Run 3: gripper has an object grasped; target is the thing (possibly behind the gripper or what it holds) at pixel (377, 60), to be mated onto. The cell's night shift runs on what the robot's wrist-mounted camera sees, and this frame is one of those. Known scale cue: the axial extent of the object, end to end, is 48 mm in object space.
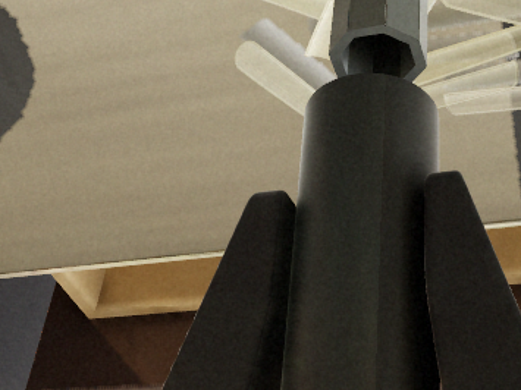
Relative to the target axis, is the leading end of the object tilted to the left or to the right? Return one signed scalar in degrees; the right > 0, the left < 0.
-0.7

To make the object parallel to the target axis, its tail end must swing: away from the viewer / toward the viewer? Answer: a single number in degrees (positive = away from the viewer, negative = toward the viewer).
-0.5

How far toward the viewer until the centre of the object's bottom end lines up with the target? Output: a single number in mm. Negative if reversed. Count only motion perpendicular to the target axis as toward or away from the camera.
2.2

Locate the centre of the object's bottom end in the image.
(370, 119)

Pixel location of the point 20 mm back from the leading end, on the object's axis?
(365, 248)

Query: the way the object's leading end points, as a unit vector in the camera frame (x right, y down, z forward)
[0.13, -0.75, 0.65]

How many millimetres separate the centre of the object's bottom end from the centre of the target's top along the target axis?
8.4 mm

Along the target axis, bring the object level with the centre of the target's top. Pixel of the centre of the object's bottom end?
(373, 72)
